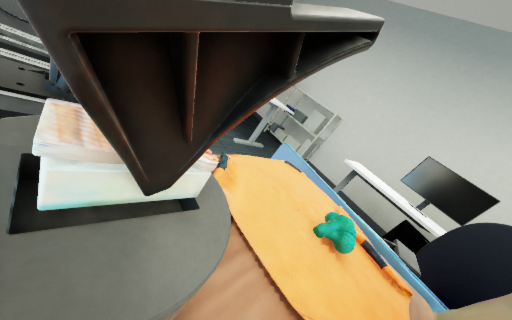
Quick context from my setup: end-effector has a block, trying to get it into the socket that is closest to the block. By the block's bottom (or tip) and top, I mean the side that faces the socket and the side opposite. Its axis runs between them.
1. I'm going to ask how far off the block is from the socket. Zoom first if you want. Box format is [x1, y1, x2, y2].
[0, 10, 310, 320]
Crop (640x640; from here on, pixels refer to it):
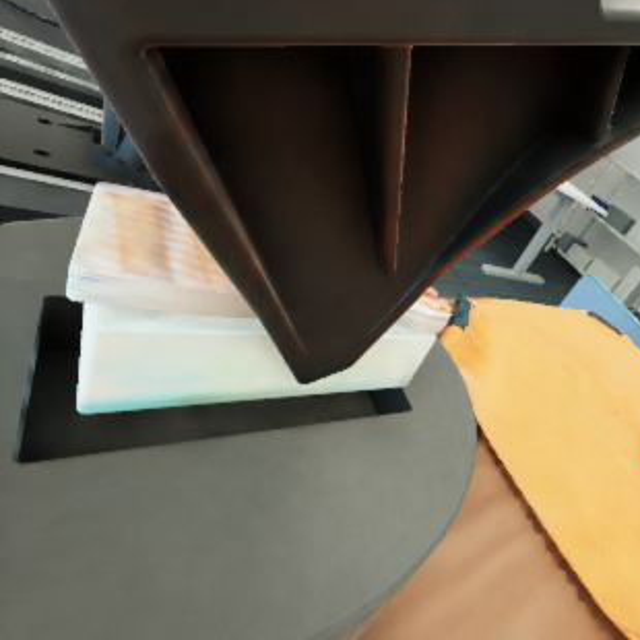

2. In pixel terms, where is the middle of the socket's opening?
(260, 362)

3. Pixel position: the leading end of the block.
(271, 346)

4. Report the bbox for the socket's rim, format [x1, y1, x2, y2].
[10, 294, 413, 465]

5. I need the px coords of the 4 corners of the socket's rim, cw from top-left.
(43, 294), (368, 318), (413, 411), (10, 465)

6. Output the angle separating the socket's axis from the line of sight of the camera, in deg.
46 degrees

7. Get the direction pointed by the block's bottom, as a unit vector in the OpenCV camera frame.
[-0.54, 0.75, 0.37]

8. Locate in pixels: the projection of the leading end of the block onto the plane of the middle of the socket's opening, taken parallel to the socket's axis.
(270, 349)

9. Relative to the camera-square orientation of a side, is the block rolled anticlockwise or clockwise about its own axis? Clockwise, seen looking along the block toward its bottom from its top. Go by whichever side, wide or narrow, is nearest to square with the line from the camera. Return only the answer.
anticlockwise

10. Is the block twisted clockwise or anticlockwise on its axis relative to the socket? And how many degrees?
anticlockwise, 1 degree

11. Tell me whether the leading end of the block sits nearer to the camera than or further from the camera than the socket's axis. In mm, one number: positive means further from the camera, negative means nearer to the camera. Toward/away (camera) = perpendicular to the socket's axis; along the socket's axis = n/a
6

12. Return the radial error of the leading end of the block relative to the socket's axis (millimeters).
6 mm
